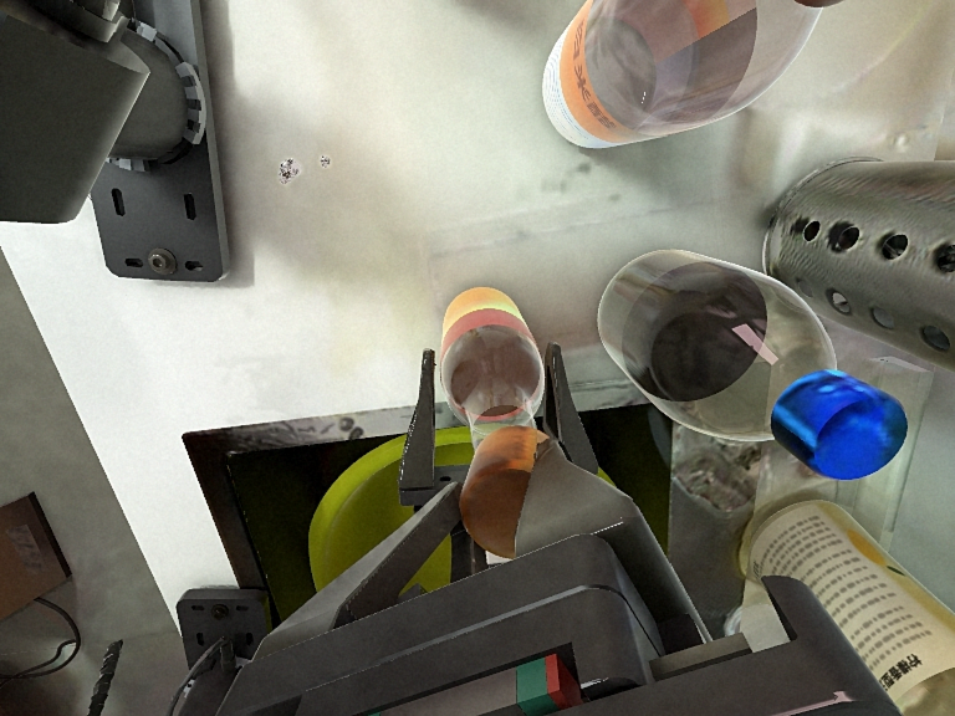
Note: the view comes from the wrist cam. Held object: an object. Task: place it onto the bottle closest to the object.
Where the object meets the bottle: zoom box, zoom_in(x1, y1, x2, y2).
zoom_in(420, 340, 660, 580)
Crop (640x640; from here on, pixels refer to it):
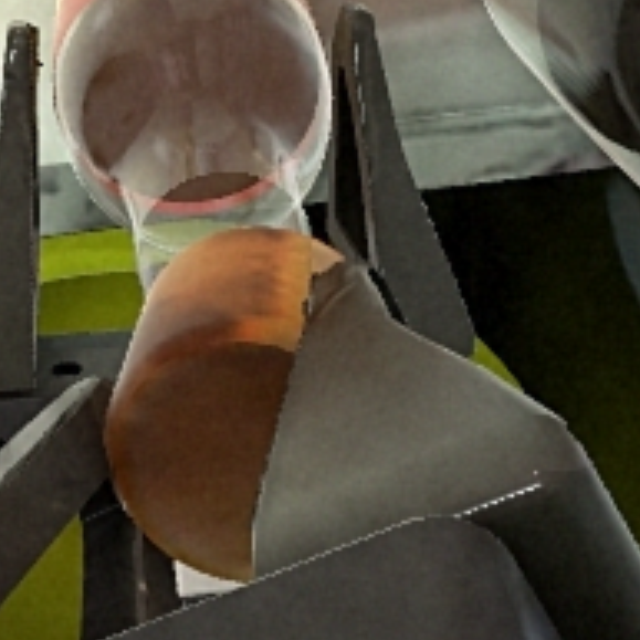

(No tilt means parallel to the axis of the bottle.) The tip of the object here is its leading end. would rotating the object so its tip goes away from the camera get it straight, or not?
no

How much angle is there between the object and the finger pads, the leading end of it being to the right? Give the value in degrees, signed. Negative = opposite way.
0.2

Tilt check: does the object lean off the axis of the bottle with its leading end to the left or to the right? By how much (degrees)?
9.4° right

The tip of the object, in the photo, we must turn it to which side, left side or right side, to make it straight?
left

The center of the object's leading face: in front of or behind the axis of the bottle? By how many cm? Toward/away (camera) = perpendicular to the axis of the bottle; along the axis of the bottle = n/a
0.1 cm behind

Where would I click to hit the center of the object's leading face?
x=261, y=342

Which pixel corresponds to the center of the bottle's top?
x=224, y=251

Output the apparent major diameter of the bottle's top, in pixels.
178

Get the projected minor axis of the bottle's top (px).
155

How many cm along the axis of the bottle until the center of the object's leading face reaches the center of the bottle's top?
2.3 cm

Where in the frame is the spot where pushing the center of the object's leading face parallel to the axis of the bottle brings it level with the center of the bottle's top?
x=240, y=252

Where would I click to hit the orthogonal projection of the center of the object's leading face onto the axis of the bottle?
x=243, y=342
